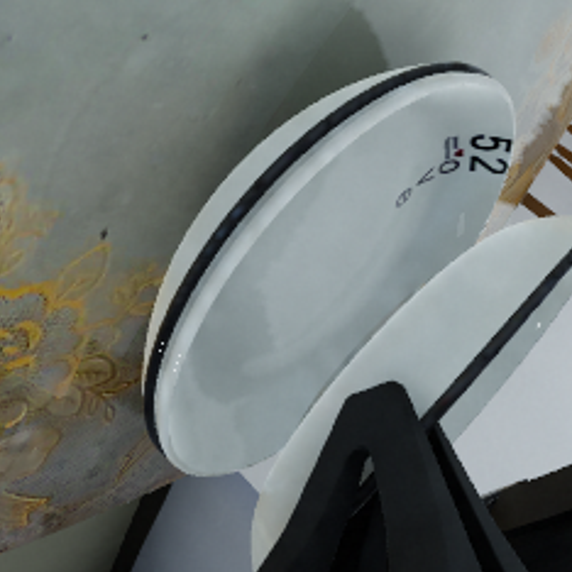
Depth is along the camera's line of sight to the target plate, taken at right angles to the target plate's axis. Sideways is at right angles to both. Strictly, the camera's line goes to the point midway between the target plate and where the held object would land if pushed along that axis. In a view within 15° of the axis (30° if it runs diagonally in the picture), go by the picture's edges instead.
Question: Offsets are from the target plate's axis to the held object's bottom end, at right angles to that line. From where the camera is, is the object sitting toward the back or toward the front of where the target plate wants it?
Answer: back
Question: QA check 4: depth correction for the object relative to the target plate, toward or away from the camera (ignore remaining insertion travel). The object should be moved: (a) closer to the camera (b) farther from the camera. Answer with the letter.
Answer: a
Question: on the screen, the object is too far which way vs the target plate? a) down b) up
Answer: a
